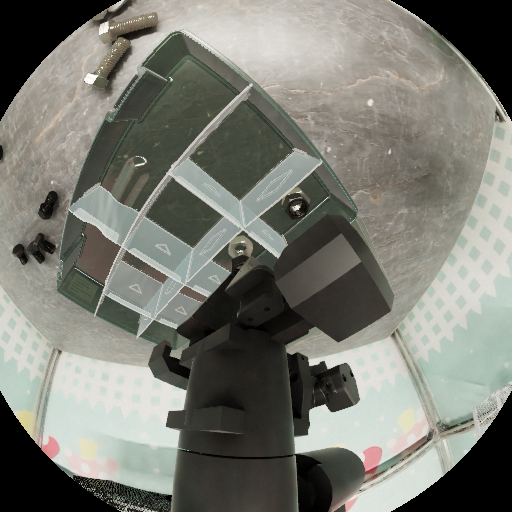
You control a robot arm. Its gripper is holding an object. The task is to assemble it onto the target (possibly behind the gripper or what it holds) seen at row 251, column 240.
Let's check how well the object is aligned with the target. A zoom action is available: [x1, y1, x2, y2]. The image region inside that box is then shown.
[180, 200, 280, 300]
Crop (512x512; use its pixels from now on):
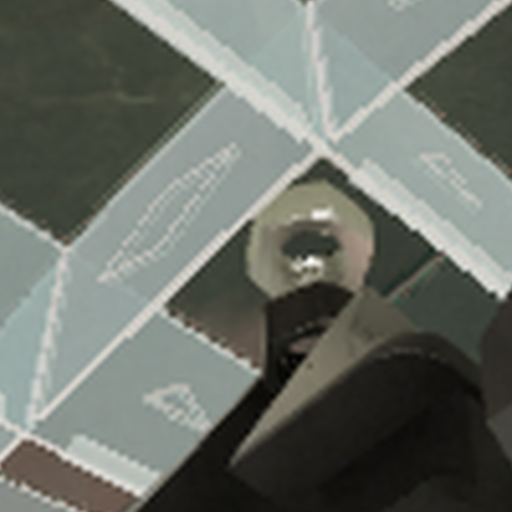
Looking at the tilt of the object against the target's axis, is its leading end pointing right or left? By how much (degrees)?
1 degree left
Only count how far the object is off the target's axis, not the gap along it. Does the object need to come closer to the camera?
Yes.
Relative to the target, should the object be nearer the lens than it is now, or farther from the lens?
Nearer
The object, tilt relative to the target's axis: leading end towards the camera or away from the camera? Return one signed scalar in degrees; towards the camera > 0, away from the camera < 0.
3
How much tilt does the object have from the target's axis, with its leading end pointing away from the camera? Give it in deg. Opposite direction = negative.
-3
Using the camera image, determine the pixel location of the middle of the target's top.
(311,264)
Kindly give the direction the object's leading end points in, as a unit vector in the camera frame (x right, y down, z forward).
[-0.14, -0.66, 0.74]
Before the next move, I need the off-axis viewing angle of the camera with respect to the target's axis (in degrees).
37
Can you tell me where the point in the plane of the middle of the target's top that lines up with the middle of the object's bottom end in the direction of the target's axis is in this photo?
(310,273)
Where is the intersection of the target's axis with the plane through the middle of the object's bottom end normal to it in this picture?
(317,315)
